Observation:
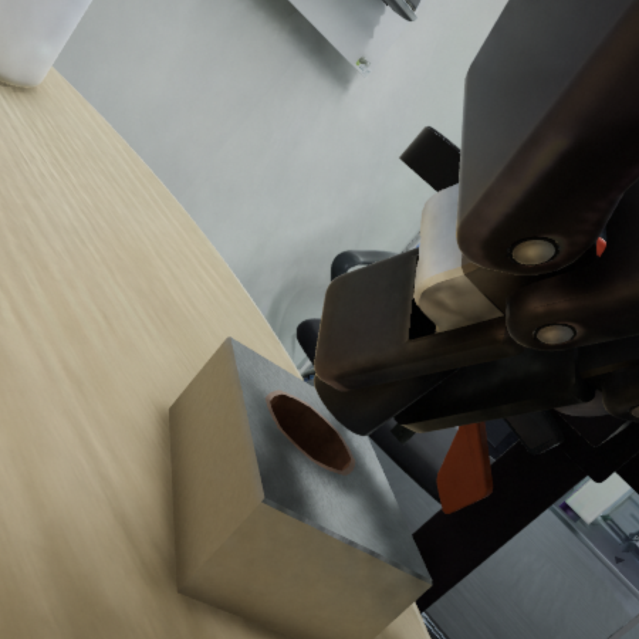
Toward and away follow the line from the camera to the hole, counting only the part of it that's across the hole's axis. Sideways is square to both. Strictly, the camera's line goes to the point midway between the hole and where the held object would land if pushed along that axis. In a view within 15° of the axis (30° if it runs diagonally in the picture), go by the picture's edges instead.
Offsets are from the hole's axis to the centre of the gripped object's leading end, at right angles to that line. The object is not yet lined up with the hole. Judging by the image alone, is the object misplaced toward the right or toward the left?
Toward the right

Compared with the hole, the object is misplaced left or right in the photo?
Right

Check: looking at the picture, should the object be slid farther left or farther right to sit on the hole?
Farther left

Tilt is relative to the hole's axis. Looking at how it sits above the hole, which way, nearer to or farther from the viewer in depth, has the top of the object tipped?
Toward the viewer

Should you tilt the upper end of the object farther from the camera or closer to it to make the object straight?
farther

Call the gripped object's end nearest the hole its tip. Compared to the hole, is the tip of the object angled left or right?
Left.

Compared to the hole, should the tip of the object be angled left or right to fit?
Right.
